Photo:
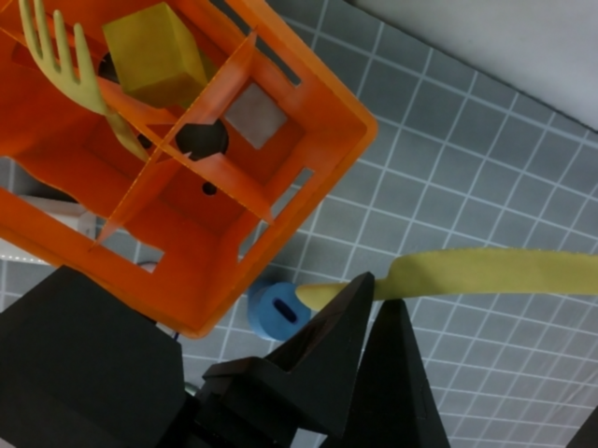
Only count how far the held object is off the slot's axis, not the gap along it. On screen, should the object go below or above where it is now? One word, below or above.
below
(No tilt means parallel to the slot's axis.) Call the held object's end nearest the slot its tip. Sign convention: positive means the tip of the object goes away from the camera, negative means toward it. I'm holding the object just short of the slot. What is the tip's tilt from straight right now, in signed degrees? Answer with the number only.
-3
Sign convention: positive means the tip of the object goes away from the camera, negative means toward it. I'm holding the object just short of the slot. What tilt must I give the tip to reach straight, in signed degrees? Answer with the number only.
3
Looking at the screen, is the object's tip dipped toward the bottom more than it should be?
No
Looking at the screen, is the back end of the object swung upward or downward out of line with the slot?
downward
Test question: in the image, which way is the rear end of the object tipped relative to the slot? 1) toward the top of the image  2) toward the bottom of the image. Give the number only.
2
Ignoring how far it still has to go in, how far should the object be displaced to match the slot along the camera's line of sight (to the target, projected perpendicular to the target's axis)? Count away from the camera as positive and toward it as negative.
-2.2 mm
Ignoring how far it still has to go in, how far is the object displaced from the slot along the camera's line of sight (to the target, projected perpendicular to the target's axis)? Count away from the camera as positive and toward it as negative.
+2.2 mm
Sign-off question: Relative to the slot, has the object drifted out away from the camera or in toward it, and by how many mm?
Out away from the camera, 2.2 mm
